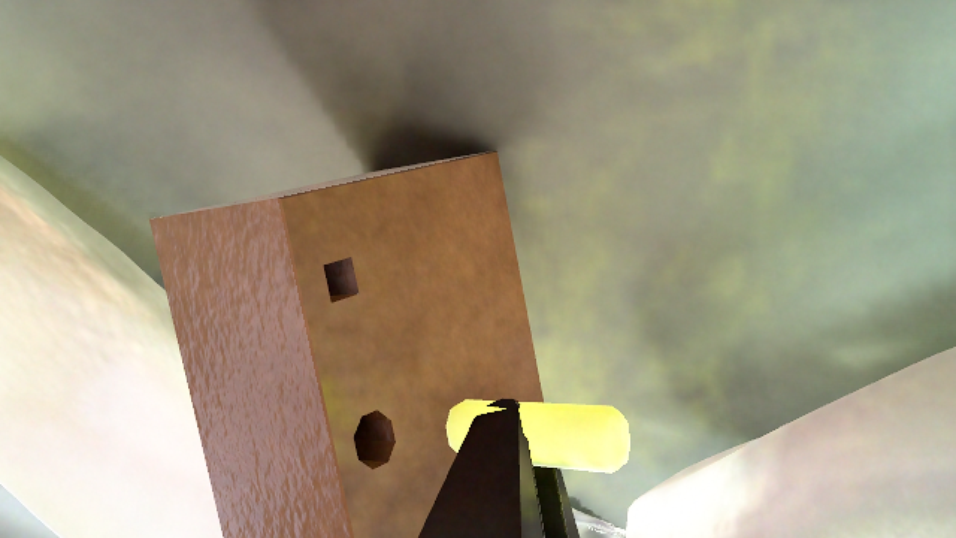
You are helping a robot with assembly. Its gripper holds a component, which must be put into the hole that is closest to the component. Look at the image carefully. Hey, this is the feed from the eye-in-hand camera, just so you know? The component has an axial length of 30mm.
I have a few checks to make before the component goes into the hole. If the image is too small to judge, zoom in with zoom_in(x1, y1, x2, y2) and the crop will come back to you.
zoom_in(220, 118, 640, 538)
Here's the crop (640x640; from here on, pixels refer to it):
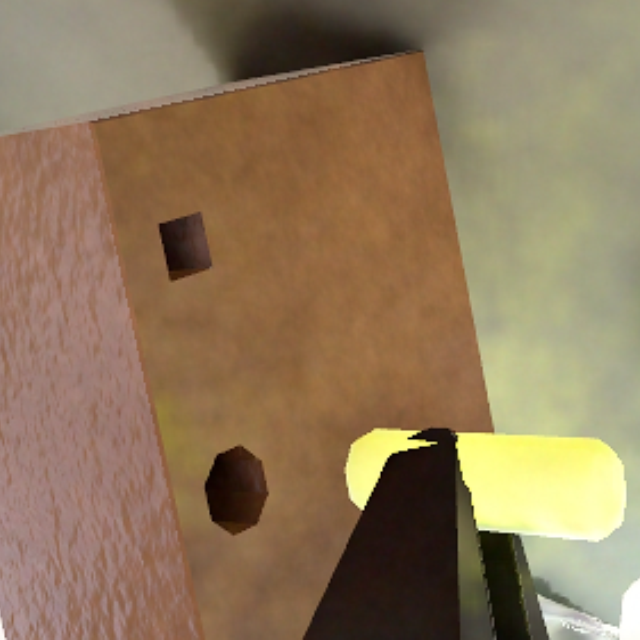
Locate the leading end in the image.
(363, 473)
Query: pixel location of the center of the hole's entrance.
(236, 490)
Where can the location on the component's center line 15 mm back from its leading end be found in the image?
(482, 480)
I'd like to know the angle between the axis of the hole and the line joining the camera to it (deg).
43.8 degrees
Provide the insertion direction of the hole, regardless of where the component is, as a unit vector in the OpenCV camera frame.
[-0.76, 0.06, 0.65]
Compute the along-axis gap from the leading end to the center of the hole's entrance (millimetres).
17 mm
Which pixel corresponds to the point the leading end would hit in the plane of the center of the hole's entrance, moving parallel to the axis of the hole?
(243, 466)
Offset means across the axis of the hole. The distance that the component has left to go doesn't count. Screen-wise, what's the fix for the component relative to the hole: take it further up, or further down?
Take it further down on the screen.
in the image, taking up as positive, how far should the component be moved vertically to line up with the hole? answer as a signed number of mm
-3 mm
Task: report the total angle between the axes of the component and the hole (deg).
0.4 degrees
